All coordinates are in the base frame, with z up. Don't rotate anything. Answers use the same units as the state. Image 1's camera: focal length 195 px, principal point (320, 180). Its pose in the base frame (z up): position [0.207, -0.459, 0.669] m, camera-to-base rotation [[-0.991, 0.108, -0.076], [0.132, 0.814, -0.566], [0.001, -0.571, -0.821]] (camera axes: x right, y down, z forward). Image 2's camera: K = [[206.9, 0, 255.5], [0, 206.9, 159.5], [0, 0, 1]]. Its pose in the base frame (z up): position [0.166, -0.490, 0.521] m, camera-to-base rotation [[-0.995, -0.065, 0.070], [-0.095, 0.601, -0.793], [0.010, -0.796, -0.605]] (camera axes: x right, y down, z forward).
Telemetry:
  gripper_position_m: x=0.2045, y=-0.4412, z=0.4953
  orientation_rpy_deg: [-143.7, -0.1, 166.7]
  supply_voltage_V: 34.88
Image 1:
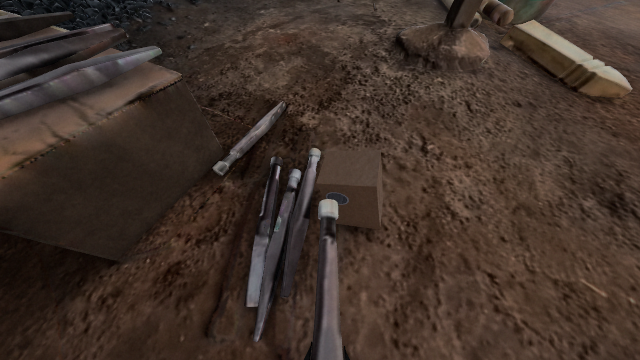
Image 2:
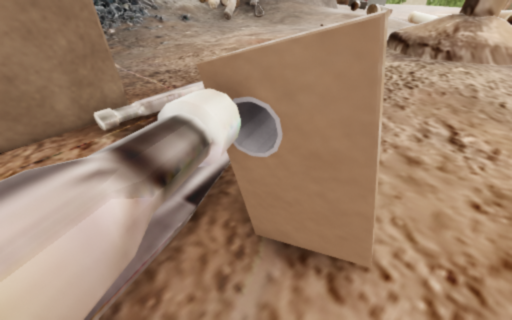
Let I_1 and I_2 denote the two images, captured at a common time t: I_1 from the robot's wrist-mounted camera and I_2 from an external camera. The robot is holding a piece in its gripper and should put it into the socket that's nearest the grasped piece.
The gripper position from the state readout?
x=0.2045, y=-0.4412, z=0.4953
